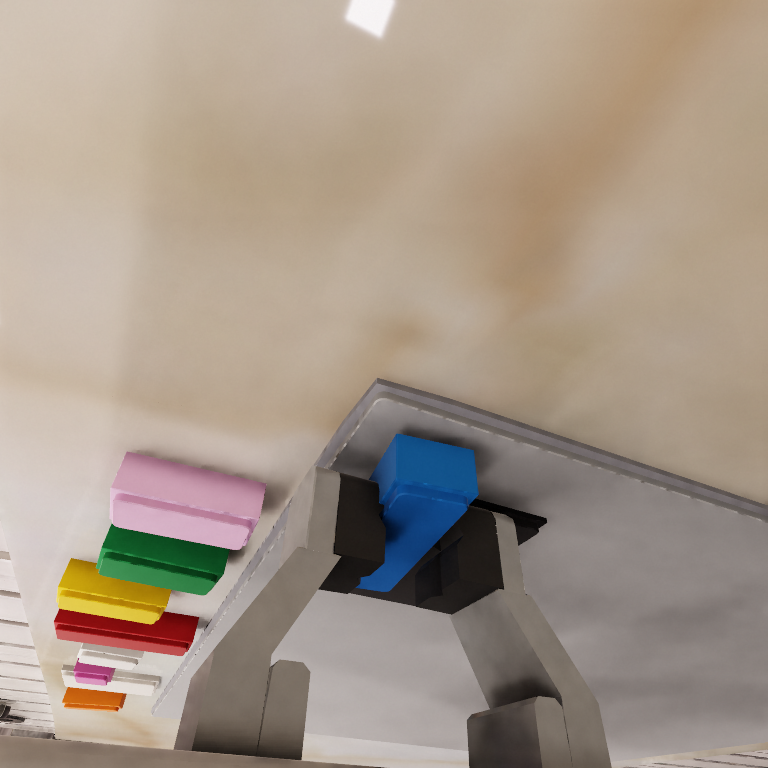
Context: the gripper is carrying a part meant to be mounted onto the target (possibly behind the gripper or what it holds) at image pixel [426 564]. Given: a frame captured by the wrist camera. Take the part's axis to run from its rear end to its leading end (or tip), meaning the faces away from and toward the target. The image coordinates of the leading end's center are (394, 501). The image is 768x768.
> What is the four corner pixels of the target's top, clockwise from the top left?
(334, 590), (432, 501), (543, 531), (421, 608)
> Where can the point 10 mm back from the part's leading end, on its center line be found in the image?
(393, 543)
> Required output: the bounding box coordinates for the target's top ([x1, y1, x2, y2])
[334, 501, 543, 608]
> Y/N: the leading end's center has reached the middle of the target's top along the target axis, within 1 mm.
Yes
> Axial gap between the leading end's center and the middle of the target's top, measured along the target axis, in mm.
0 mm
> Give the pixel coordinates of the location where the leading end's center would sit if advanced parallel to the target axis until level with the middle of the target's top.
(394, 499)
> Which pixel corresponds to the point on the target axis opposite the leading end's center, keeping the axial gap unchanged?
(426, 565)
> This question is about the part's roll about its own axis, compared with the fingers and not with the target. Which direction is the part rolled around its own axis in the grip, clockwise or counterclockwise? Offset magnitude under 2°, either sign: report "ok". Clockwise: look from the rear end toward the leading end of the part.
Counterclockwise
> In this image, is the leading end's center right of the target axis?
No
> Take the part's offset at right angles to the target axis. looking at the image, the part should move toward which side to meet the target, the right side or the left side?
the right side
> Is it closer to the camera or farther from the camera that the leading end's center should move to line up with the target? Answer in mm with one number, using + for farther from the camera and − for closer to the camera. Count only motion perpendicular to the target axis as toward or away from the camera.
35
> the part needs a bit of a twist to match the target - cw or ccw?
cw
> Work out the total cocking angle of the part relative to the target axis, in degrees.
1°
